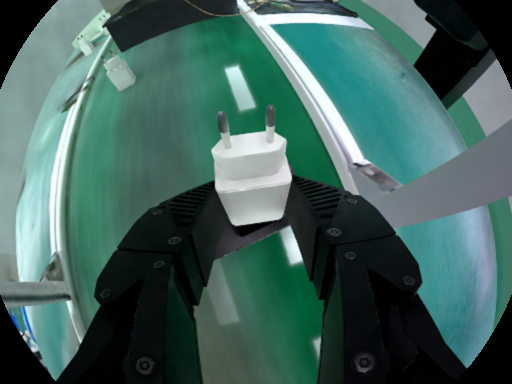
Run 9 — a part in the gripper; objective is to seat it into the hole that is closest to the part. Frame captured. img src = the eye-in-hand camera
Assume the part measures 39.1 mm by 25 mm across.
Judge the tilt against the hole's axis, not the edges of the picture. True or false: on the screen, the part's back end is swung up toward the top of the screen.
True
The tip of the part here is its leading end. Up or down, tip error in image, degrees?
Down 12.5°
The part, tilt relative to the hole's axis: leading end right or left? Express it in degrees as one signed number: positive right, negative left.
0.8
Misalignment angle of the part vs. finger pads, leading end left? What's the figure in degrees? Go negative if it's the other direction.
0.2
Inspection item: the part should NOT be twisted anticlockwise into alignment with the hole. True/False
False
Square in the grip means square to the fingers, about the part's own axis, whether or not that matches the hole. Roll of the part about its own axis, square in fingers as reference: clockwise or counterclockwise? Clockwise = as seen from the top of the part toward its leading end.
counterclockwise
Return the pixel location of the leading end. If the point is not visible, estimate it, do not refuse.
(255, 207)
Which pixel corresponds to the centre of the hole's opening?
(255, 209)
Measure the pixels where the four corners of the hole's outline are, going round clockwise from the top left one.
(221, 203), (272, 180), (289, 214), (237, 239)
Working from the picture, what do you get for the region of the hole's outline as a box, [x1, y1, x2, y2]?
[221, 180, 289, 239]
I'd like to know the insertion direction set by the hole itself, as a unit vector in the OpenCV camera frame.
[0.02, 0.27, 0.96]
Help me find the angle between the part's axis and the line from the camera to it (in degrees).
23.6°
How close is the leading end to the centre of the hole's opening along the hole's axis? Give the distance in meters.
Hard to tell when looking along the axis: probably 0.0000 to 0.0150 m. A look from the side would settle it.
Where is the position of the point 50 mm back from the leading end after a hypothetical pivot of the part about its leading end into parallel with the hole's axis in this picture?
(252, 188)
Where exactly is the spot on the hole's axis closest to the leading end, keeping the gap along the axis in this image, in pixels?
(255, 208)
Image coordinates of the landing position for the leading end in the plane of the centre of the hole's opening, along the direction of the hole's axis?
(255, 209)
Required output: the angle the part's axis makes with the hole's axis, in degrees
12.5°
